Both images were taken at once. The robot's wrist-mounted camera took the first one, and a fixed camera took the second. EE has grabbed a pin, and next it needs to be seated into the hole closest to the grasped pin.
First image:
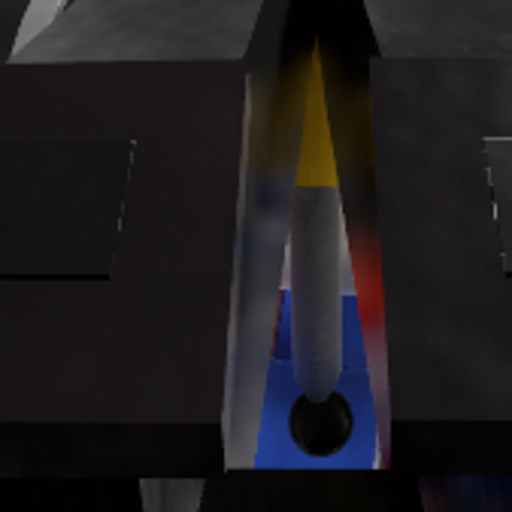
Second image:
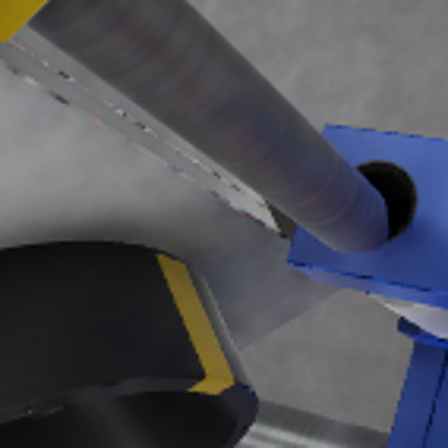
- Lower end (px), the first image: (317, 388)
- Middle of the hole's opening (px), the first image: (321, 421)
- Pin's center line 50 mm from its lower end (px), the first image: (313, 144)
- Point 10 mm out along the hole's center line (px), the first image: (316, 375)
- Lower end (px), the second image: (370, 233)
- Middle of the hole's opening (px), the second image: (374, 202)
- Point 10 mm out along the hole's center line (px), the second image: (342, 169)
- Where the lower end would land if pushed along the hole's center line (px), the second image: (373, 237)
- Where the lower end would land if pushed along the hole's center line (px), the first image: (317, 394)

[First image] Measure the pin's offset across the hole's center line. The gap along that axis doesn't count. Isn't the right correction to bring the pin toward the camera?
Yes

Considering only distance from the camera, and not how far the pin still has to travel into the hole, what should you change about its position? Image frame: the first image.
Move it closer to the camera

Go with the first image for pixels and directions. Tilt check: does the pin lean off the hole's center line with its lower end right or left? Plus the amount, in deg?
Left, 3°

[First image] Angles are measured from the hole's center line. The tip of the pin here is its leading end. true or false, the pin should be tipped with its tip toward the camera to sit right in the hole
true

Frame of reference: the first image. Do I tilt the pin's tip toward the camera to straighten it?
Yes.
